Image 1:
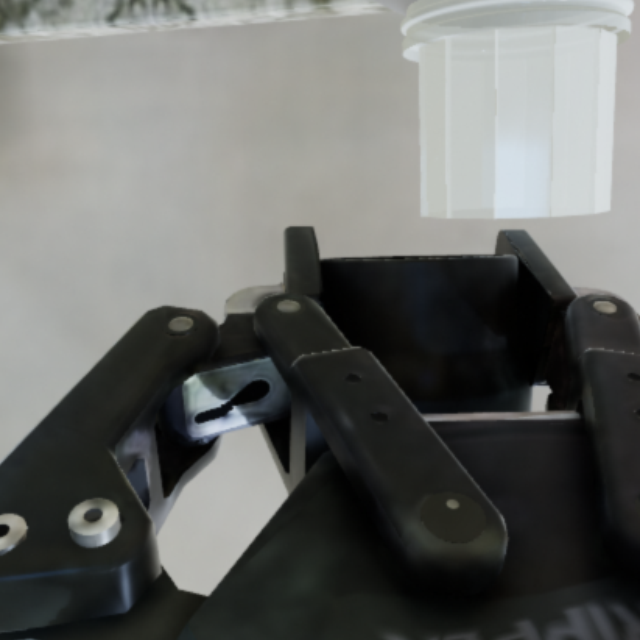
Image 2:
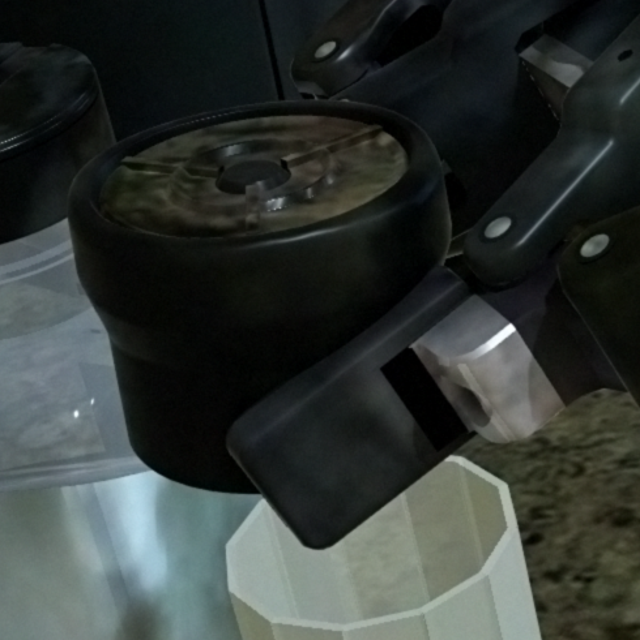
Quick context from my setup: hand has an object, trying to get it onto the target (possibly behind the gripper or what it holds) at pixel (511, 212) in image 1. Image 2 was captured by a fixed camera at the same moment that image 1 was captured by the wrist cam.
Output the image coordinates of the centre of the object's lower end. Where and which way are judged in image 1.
x=411, y=256
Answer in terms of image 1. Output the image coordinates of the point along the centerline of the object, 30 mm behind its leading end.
x=413, y=386
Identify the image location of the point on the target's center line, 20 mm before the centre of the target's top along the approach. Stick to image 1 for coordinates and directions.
x=509, y=299
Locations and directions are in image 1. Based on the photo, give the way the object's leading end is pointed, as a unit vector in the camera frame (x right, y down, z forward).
[-0.03, -0.99, -0.10]
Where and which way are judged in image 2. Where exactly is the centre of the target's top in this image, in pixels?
x=368, y=536
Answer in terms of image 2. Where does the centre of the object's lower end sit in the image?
x=290, y=412
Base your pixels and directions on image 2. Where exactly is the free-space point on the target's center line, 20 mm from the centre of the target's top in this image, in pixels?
x=338, y=415
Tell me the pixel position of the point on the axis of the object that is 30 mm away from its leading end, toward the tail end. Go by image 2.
x=261, y=223
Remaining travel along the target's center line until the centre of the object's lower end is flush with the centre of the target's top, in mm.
9.1 mm
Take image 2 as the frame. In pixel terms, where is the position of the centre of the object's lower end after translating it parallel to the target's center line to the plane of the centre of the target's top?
x=304, y=464
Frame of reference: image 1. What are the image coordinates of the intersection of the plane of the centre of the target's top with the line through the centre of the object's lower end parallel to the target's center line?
x=410, y=216
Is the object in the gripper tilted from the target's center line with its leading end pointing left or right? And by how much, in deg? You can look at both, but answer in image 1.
Left, 1°
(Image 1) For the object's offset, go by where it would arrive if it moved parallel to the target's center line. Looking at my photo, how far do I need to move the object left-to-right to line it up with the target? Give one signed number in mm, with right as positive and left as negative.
+22.4 mm
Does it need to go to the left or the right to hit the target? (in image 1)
right
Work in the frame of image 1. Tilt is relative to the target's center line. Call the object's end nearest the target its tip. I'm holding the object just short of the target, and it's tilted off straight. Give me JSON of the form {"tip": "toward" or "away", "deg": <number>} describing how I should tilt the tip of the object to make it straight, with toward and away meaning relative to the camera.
{"tip": "toward", "deg": 6}
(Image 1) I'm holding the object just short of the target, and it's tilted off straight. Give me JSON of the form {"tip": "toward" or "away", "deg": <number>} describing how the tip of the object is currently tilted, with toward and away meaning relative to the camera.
{"tip": "away", "deg": 6}
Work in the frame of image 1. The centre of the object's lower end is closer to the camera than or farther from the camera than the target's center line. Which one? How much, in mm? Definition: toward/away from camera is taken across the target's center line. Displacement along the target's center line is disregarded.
Closer, 5.0 mm
